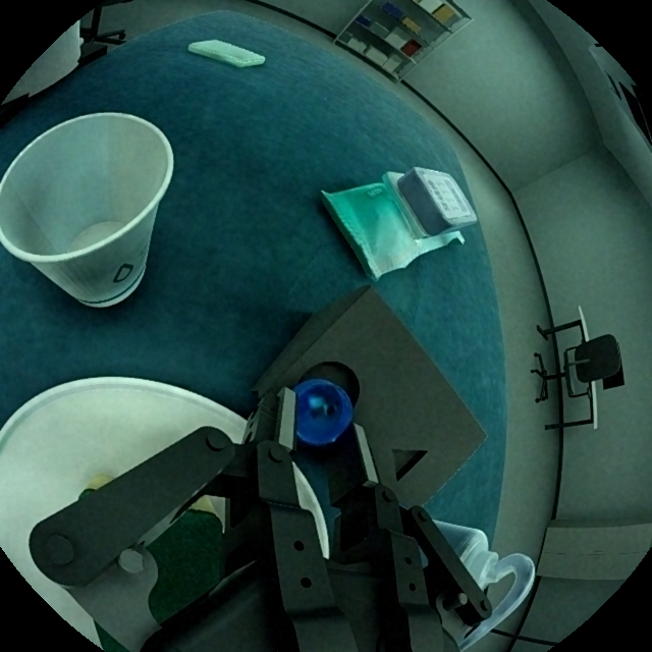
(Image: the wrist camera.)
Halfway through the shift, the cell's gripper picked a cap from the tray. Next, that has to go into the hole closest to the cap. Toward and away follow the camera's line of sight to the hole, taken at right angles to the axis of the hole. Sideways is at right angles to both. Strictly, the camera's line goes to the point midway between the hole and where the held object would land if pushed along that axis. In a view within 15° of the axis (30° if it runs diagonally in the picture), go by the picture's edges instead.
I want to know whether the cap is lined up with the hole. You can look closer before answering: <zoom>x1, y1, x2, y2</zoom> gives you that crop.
<zoom>250, 300, 400, 450</zoom>
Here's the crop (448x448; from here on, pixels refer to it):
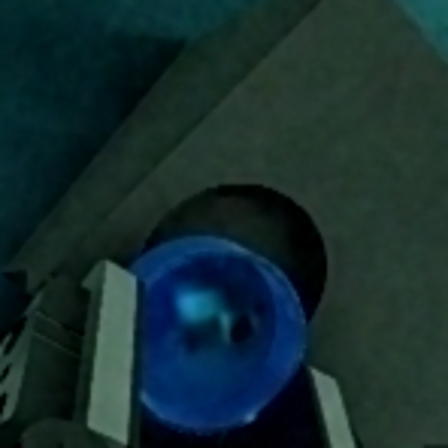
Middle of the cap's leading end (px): (194, 325)
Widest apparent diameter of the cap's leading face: 182 px
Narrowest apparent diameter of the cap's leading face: 168 px
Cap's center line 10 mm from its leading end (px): (213, 343)
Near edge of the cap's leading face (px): (149, 250)
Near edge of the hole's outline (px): (189, 196)
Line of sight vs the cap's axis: 23°
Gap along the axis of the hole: 3.7 mm
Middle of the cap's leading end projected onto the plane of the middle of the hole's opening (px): (190, 316)
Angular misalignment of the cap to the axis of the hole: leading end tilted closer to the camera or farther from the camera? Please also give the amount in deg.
Farther, 4°
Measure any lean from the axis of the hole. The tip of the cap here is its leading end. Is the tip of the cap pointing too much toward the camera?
No
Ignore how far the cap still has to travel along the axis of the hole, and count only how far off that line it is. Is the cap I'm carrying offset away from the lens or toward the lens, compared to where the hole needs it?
It's offset away from the lens.
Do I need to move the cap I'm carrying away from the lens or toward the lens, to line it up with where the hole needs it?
I need to move it toward the lens.
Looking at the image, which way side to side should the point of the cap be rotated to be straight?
Right
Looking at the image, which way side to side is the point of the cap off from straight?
Left
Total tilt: 9°
